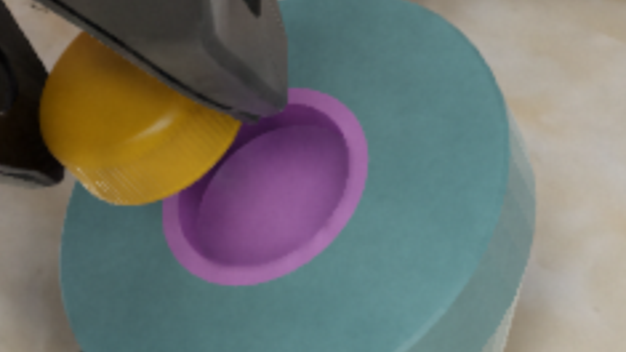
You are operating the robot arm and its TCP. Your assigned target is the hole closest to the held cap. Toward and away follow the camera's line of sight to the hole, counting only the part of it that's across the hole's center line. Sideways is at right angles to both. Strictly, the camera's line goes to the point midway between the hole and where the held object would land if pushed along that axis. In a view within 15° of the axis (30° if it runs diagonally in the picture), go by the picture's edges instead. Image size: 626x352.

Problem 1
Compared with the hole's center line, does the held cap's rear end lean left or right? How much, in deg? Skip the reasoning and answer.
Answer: Left, 0.3°
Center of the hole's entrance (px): (260, 182)
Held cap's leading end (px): (159, 116)
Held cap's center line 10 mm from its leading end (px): (123, 77)
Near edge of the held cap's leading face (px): (207, 172)
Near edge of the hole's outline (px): (311, 238)
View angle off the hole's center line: 41.8°
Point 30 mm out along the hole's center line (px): (167, 75)
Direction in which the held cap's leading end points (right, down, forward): [0.49, 0.51, 0.71]
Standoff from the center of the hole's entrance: 24 mm
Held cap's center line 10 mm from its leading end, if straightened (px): (123, 77)
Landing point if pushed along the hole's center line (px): (235, 199)
